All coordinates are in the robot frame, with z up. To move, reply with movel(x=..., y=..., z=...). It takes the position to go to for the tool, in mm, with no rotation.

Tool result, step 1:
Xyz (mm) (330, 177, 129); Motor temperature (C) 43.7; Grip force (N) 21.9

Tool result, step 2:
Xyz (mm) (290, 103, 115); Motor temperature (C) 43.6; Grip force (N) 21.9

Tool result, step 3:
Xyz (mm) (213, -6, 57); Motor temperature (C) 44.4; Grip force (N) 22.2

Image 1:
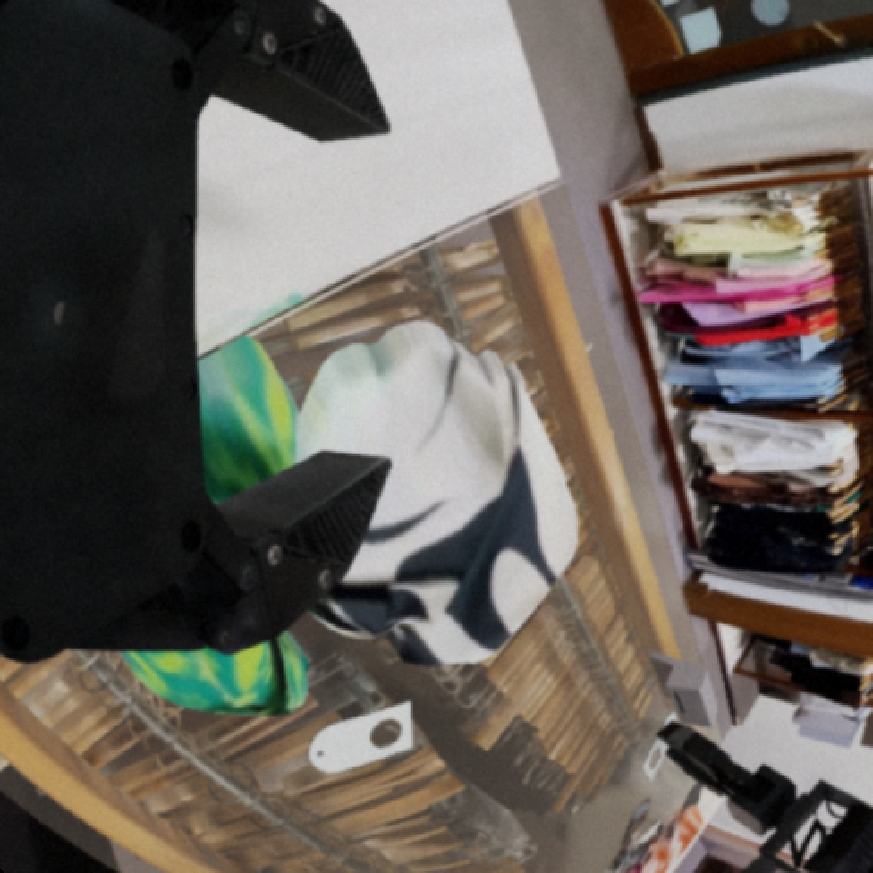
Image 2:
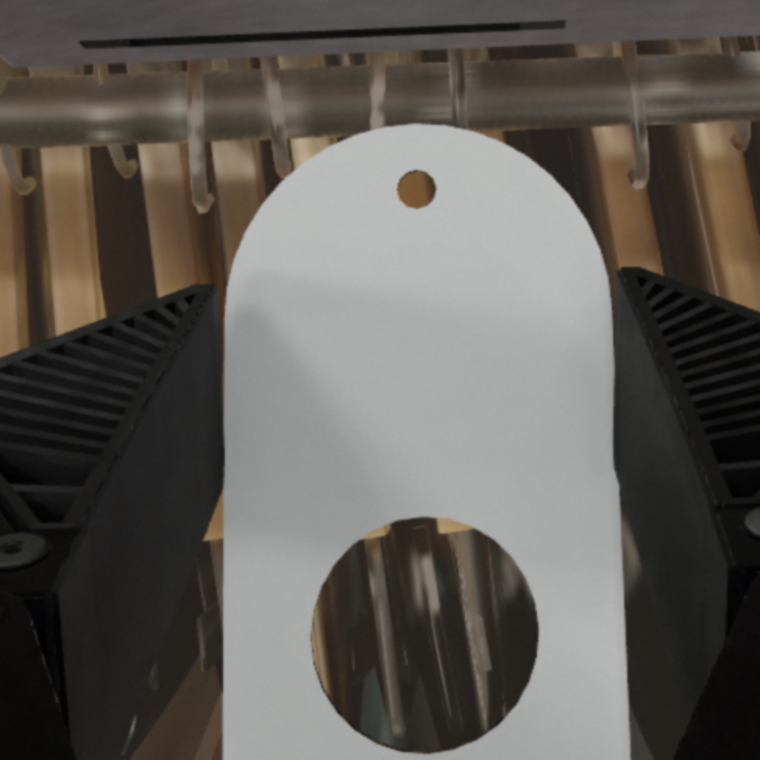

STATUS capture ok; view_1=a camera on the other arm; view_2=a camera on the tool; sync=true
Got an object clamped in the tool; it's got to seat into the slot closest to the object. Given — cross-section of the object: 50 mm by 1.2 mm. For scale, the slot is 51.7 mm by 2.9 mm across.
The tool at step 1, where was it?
(330, 177, 129)
